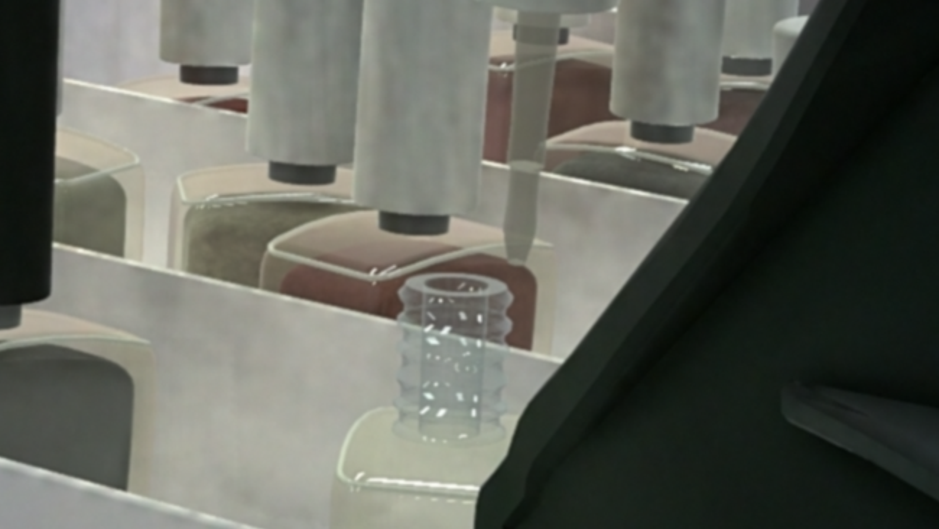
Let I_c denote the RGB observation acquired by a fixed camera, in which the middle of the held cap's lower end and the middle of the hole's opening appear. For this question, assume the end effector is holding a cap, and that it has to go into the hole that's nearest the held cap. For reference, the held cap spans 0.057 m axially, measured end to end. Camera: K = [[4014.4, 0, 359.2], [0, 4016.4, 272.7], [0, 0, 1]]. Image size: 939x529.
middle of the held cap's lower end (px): (516, 262)
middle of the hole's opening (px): (456, 284)
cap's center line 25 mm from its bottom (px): (539, 17)
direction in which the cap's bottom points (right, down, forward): [-0.08, 0.96, 0.28]
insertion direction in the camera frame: [-0.04, 0.97, 0.23]
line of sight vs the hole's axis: 77°
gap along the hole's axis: 3.0 mm
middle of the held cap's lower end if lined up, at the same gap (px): (457, 255)
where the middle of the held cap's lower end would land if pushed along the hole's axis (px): (514, 291)
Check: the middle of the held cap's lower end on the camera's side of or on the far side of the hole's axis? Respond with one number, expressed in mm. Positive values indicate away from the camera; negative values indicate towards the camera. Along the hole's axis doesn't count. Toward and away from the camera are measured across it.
-1.7
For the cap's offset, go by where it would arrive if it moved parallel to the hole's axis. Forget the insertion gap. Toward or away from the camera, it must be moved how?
Away from the camera
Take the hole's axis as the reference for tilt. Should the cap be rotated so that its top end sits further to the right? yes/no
no
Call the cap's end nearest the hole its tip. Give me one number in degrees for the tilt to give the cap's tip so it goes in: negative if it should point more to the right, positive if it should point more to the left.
-2°
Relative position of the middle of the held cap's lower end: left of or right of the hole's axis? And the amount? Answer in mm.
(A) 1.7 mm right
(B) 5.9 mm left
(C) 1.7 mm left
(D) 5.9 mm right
D
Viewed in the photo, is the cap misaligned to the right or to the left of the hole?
Right
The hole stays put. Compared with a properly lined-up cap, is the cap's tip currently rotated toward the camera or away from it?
The tip is rotated 3° away from the camera.
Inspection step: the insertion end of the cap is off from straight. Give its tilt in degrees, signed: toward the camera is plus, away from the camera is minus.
-3°
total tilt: 4°
